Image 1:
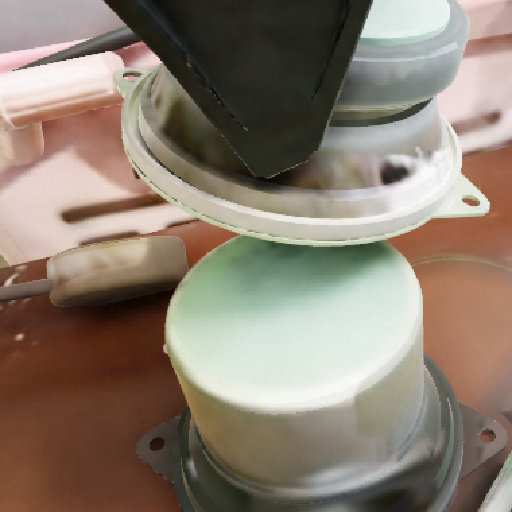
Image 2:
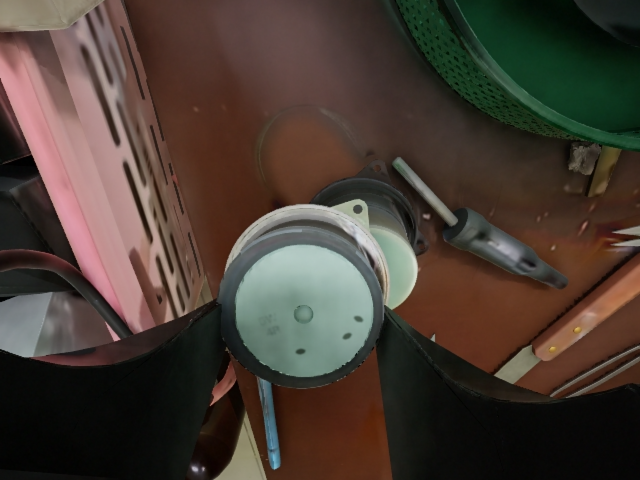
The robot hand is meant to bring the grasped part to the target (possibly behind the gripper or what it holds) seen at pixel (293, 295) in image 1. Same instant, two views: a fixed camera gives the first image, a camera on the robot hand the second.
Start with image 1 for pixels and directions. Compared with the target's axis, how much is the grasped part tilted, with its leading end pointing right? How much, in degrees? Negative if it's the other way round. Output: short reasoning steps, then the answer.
Leading end at (297, 140)
10 mm back along its center line: (303, 101)
If it were straight, that would be at (291, 101)
The difference has a component of 11.4 px right
At about 4.53 px/mm, that's 11.4 / 4.53 = 2.5 mm
Its tail end leans asin(2.5 / 10) = 14° that way, so its leading end points left
Final answer: -14
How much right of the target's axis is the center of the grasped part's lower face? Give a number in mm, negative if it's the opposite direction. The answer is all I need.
6.8
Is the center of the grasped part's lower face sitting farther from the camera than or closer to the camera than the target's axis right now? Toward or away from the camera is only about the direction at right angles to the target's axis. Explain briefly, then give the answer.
Image 1: leading end at (297, 140), target at (293, 295)
Image 2: leading end at (307, 284), target at (365, 276)
Let g be the gap along the axis, d the offset away from image 1's camera, and s the offset to the right in image 1
s ≈ 6.8 mm
In image 1 it looks 35.0 mm out along the axis: 0.72 g + 0.7 d - 0.02 s = 35.0
In image 2 it looks -27.1 mm across the axis (right is positive): -0.98 d + 0.2 s = -27.1
Solving: g = 20.6 mm, d = 29.0 mm
Final answer: farther
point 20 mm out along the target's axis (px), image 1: (279, 224)
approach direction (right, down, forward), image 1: [0.05, 0.76, 0.65]
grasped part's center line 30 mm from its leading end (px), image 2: (303, 308)
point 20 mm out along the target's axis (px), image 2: (368, 297)
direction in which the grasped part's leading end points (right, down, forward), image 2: [0.01, -0.18, 0.98]
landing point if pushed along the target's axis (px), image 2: (310, 263)
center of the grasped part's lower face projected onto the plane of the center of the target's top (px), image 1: (308, 210)
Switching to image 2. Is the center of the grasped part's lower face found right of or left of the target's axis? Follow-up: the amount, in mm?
left, 28.7 mm
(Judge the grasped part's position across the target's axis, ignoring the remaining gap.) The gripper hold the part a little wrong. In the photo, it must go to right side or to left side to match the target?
Right side
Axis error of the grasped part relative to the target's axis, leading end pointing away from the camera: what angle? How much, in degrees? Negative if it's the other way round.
14
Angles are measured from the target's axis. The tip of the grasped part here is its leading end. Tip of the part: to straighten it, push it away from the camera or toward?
Toward
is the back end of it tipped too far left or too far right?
right
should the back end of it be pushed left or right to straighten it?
left
